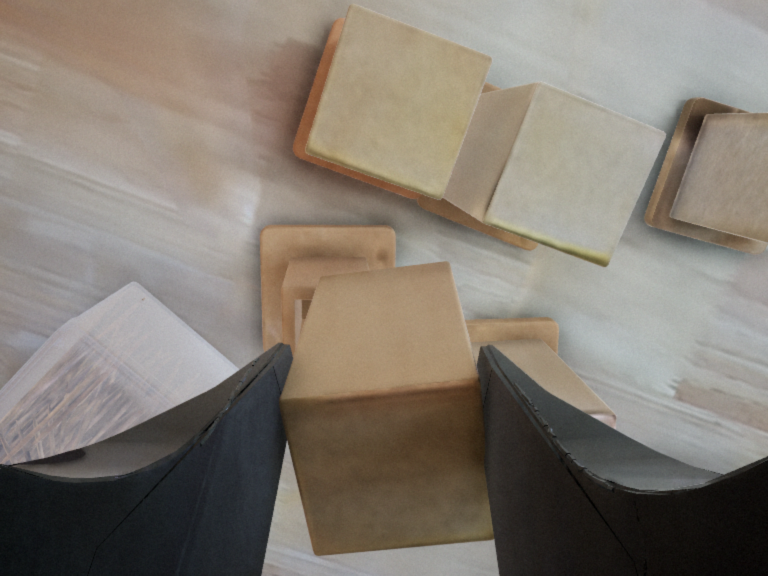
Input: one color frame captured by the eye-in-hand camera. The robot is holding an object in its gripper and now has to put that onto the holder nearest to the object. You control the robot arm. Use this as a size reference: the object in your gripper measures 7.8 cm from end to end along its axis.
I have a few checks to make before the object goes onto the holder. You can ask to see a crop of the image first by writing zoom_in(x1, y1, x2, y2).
zoom_in(230, 160, 590, 520)
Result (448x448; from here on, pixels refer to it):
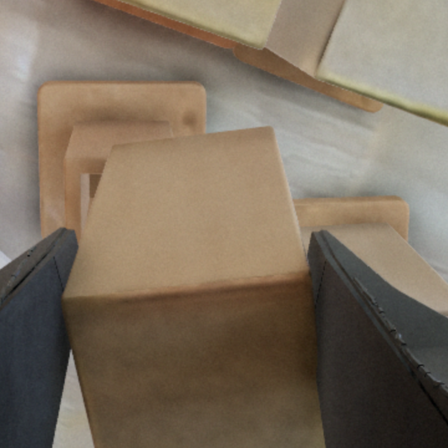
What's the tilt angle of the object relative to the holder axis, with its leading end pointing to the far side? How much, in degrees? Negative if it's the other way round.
-5
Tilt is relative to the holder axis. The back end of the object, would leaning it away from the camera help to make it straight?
No
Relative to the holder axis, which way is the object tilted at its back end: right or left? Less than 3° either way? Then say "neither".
left
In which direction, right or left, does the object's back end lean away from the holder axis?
left
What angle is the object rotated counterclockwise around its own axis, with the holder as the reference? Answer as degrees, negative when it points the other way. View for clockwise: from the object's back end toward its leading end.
9
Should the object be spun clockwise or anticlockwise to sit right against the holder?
clockwise
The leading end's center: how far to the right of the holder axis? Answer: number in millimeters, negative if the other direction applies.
21.4
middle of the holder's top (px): [122, 212]
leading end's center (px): [202, 210]
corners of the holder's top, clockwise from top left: [62, 157], [180, 156], [179, 264], [65, 266]
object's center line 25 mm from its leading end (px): [202, 253]
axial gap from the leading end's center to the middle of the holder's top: 8.2 mm
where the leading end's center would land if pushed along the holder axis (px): [199, 201]
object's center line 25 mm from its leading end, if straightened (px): [212, 242]
